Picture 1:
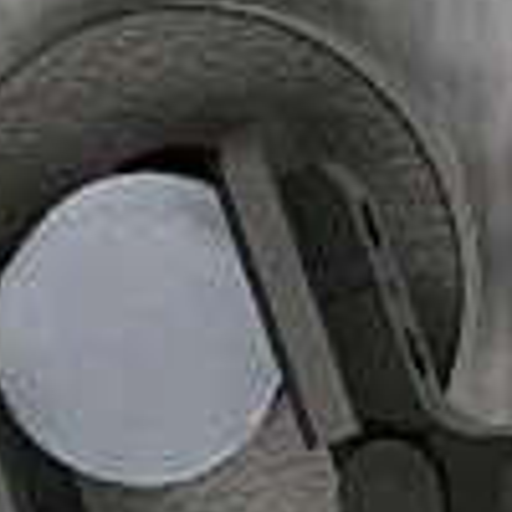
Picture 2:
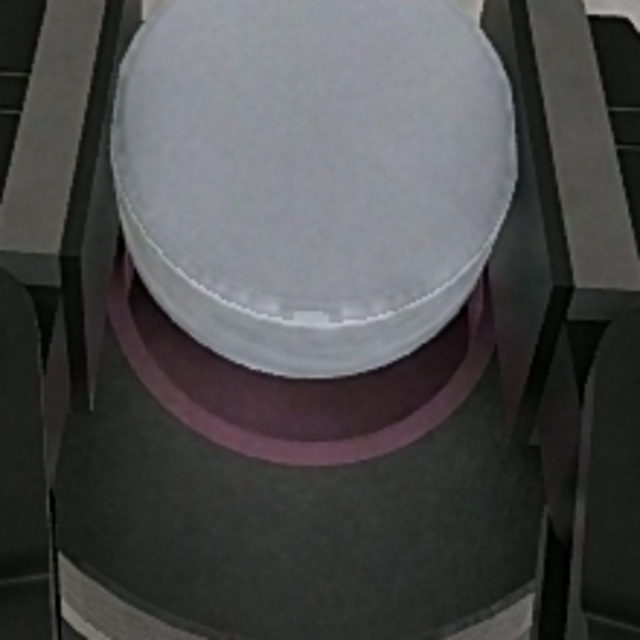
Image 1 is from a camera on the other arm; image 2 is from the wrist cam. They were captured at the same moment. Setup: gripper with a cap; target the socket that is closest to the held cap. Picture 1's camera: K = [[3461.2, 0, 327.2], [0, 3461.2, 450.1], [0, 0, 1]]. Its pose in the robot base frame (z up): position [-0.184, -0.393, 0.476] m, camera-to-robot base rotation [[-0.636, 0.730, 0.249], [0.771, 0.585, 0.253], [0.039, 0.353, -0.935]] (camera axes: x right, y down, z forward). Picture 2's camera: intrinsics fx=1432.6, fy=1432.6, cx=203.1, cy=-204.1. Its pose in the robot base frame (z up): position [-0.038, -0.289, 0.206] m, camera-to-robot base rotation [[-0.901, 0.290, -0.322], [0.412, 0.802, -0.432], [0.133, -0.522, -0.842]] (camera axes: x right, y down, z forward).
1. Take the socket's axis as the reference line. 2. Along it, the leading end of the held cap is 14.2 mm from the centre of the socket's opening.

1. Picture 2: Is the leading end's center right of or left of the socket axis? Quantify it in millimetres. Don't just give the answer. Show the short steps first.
Leading end at (304, 188), socket at (302, 261)
Gap along the axis ≈ 14.2 mm
Pushed straight in, it lands at (297, 266)
Its miss has a component of 5.2 px left
Scale that way ≈ 10.06 px/mm
Offset = 5.2 / 10.06 = 0.5 mm
So: Left, 0.5 mm
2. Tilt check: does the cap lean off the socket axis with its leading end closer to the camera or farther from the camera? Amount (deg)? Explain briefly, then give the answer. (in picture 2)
If it were straight, the cap would be seen about 32° from end-on
It's seen about 22° from end-on
Its rear end leans 32 - 22 = 10° closer to the camera, so its leading end points farther from the camera
So: Farther, 10 degrees
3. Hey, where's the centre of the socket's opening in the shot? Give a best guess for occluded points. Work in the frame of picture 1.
(185, 287)
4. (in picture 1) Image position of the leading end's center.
(156, 307)
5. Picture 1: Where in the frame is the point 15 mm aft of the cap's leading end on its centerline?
(134, 345)
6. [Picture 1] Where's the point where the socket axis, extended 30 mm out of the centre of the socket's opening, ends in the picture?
(127, 318)
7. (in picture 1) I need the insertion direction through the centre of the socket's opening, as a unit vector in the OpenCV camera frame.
[0.19, -0.17, 0.97]
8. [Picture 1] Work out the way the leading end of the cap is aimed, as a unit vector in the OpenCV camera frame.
[0.13, -0.33, 0.93]
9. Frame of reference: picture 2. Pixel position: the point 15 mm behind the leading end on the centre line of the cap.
(313, 121)
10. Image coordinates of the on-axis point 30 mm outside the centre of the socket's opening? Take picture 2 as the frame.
(321, 82)
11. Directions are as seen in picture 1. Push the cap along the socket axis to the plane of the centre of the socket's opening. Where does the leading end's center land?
(183, 293)
